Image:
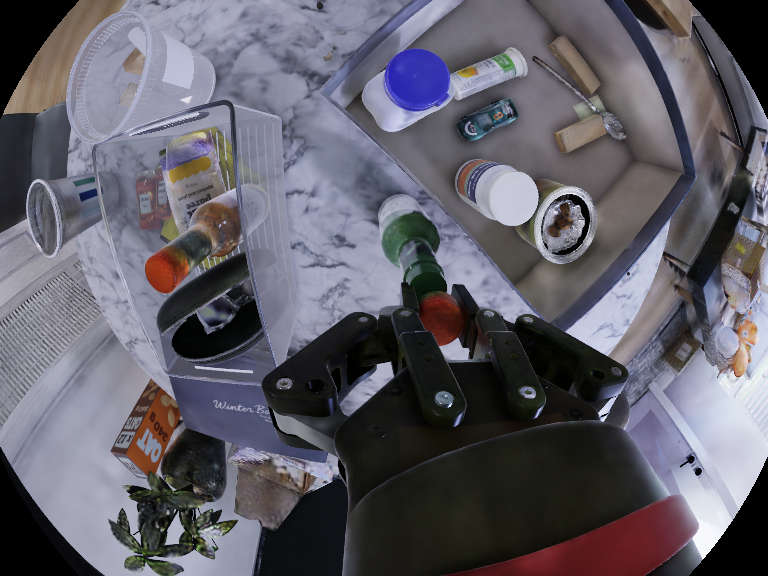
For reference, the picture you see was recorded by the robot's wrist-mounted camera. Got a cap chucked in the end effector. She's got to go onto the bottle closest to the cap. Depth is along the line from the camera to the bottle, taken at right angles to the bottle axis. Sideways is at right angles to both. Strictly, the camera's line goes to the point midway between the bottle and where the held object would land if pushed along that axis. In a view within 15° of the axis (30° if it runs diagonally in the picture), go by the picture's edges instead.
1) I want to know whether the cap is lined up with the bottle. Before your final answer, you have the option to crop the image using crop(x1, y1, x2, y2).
crop(380, 250, 480, 350)
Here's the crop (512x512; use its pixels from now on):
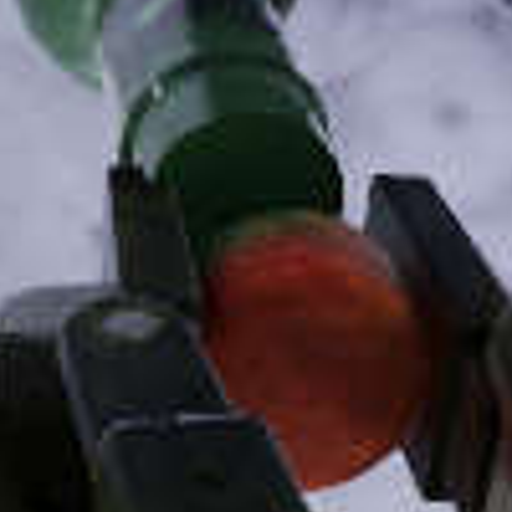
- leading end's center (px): [284, 318]
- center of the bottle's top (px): [245, 204]
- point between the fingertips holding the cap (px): [262, 248]
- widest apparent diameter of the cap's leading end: 239 px
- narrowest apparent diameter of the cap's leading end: 207 px
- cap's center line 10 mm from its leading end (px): [301, 364]
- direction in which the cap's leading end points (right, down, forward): [-0.01, -0.40, 0.92]
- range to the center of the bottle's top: 16.4 cm
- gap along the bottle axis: 11 mm

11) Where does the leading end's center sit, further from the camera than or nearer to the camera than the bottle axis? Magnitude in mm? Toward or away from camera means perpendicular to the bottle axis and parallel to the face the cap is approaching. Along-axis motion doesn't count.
further, 9 mm

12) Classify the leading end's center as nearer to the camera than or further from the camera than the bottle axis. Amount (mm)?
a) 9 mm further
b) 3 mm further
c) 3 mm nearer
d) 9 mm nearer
a
